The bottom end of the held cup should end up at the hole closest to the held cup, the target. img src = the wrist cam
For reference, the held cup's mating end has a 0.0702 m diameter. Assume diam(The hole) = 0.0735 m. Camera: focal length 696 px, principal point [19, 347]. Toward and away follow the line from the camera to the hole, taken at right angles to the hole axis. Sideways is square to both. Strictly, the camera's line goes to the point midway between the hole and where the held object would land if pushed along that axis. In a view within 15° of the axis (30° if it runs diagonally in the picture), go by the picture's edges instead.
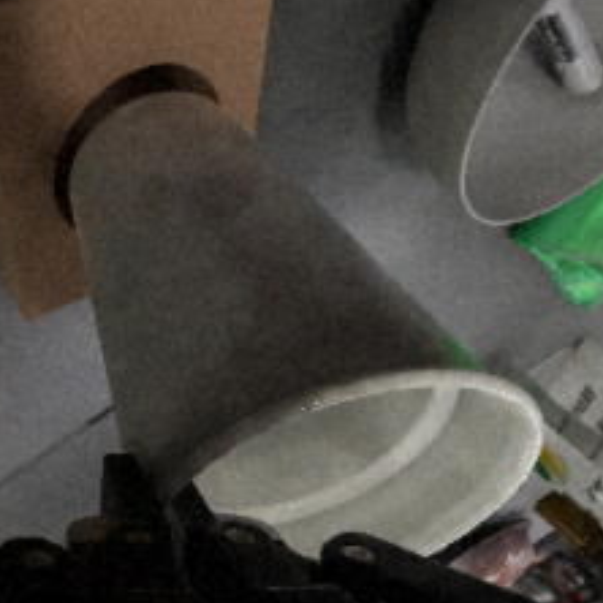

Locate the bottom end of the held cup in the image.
[153, 173]

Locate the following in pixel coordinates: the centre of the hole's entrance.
[139, 159]

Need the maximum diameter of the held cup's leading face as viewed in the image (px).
180 px

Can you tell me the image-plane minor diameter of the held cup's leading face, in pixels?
141 px

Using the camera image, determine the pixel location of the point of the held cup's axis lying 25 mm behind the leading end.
[173, 210]

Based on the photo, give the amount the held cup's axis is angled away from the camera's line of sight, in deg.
36 degrees

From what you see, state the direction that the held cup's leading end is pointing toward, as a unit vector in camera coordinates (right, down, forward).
[-0.14, -0.70, 0.70]

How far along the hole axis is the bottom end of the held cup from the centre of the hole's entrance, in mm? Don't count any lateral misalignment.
10.7 mm

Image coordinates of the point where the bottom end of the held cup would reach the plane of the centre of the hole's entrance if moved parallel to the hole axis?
[138, 159]

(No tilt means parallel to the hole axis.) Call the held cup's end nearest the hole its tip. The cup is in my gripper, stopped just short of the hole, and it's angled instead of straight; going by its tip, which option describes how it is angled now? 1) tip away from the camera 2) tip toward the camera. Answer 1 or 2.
1
